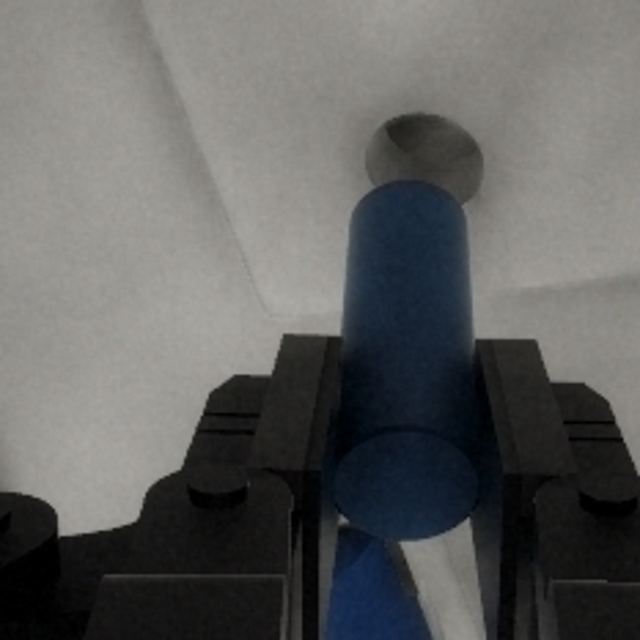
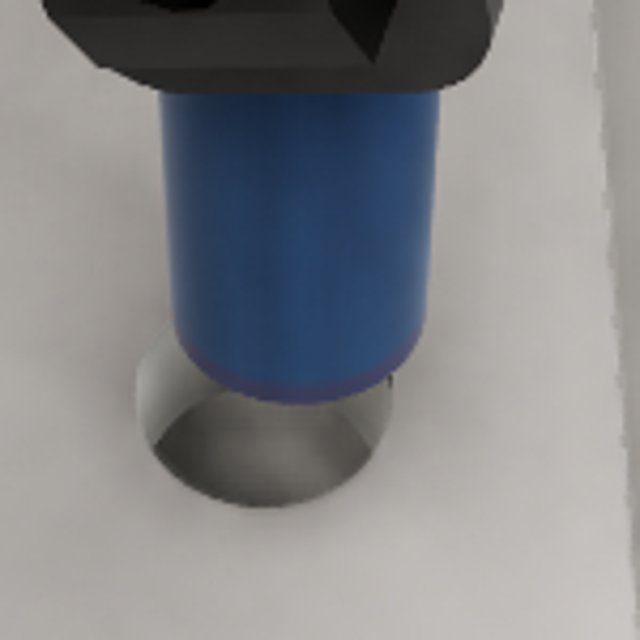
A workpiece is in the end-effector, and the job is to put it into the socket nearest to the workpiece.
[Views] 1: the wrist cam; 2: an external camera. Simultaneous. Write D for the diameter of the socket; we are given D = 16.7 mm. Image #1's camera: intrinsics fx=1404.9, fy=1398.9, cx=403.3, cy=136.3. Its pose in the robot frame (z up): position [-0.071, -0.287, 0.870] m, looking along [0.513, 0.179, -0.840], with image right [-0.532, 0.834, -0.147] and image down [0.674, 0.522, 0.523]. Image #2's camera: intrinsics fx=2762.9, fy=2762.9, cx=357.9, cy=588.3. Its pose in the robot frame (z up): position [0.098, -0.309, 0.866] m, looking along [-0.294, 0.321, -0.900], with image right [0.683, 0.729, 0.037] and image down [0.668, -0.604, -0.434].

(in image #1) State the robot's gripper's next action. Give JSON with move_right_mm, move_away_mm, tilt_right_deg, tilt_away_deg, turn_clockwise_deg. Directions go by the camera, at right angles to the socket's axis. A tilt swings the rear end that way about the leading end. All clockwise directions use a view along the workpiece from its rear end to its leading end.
{"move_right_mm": -0.1, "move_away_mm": -2.3, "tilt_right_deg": -7, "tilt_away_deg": 5, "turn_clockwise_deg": 0}
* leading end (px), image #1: (408, 228)
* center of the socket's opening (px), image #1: (424, 165)
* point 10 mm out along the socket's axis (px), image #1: (414, 205)
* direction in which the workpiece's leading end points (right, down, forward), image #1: [0.01, -0.47, 0.88]
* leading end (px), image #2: (298, 308)
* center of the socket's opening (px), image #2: (263, 393)
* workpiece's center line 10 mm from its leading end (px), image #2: (297, 199)
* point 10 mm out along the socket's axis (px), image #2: (264, 314)
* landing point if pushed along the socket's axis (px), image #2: (295, 406)
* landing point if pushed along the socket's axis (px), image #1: (421, 178)
